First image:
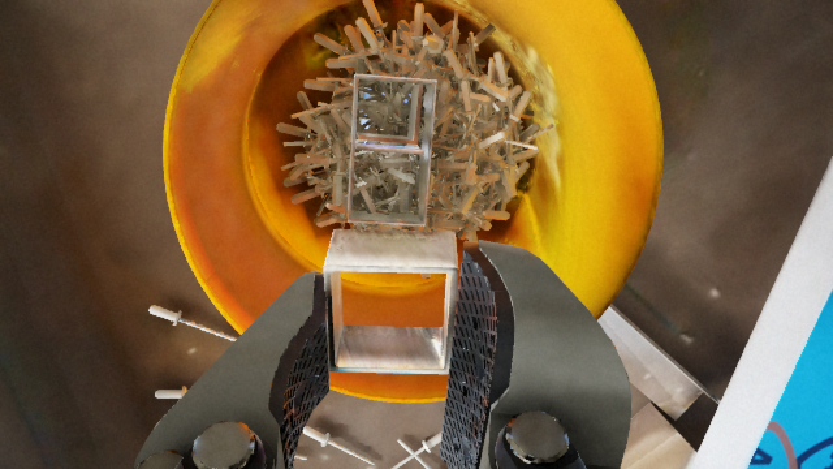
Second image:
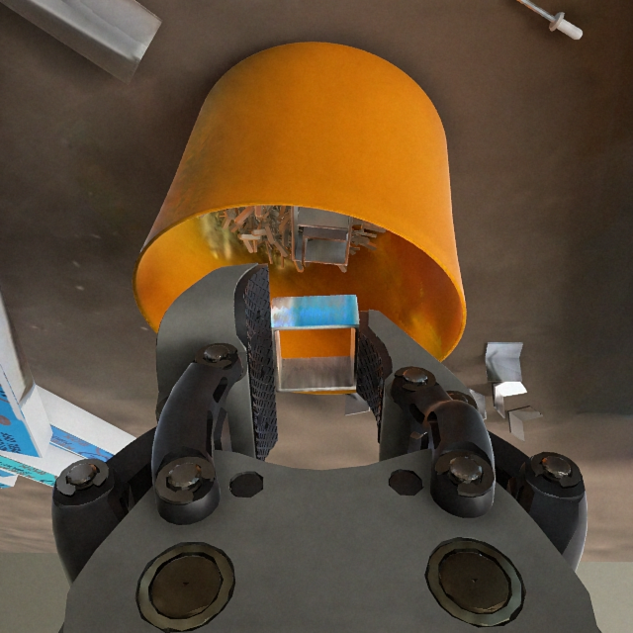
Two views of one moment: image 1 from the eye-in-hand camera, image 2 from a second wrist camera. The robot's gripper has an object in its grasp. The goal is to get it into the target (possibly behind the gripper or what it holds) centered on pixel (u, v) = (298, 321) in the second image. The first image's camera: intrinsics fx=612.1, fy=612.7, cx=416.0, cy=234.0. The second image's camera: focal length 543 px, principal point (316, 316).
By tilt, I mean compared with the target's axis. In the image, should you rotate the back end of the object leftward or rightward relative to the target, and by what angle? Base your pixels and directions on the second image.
Leftward, 5°
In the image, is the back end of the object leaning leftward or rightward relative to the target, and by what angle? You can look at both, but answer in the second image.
Rightward, 5°
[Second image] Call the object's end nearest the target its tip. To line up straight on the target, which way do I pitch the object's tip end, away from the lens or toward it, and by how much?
Toward the lens, 18°
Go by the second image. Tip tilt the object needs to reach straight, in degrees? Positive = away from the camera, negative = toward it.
-18°
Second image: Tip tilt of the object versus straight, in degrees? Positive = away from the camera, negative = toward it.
+18°
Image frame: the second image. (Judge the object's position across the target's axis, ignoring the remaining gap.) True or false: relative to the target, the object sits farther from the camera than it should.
False
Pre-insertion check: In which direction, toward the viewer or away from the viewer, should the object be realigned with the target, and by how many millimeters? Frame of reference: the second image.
Away from the viewer, 22.4 mm
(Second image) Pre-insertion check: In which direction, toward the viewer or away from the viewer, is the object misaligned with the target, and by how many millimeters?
Toward the viewer, 22.4 mm
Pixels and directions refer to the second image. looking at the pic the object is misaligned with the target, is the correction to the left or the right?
to the left
